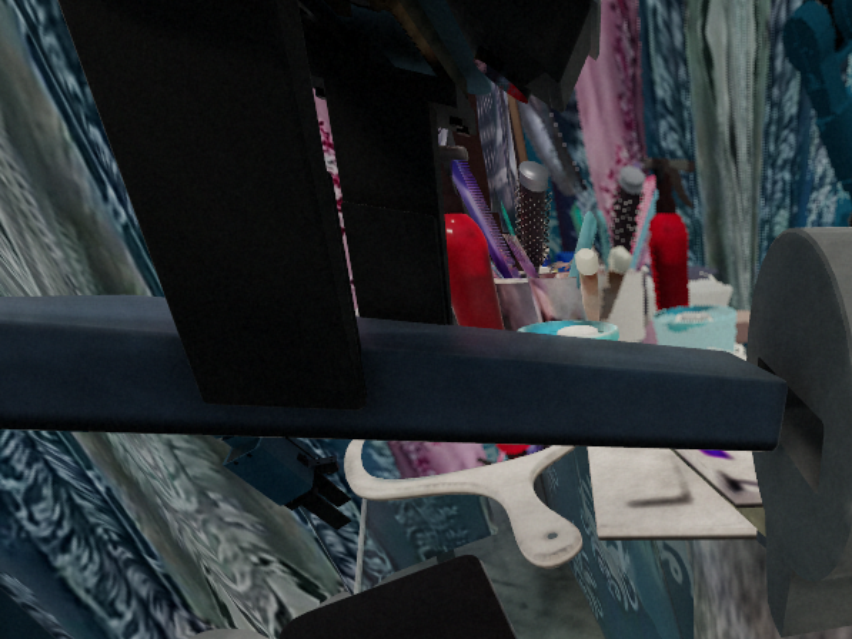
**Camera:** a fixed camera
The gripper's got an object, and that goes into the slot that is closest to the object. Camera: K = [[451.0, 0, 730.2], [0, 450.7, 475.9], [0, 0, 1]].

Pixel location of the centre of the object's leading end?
(752,394)
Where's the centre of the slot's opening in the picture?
(782,415)
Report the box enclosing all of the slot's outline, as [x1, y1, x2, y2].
[756, 355, 824, 496]
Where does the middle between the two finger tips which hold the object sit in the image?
(367,371)
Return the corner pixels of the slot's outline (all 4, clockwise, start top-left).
(757,355), (824,423), (817,496), (756,409)
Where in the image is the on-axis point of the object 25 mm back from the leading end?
(677,388)
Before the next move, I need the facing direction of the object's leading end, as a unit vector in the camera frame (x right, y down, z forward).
[0.96, 0.01, 0.29]
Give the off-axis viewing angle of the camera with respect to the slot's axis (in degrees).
73
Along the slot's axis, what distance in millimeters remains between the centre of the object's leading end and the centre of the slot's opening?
7.5 mm
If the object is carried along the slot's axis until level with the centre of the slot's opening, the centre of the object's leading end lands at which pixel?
(774,392)
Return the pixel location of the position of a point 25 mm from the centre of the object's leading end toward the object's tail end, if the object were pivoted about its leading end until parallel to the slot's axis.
(676,400)
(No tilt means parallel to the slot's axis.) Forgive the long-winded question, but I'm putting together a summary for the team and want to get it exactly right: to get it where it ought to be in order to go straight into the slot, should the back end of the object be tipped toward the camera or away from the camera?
Away
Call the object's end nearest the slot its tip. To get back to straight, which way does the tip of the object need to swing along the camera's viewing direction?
Toward the camera
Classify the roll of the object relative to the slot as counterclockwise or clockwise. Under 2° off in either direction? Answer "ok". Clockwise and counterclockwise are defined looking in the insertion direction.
counterclockwise
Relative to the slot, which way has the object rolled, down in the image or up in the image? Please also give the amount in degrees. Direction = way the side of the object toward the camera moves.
7° up
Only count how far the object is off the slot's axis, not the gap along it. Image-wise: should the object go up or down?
Down
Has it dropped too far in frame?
No
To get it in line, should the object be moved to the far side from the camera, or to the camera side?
To the camera side, 8.3 mm.
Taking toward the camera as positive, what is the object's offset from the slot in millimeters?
-8.3 mm
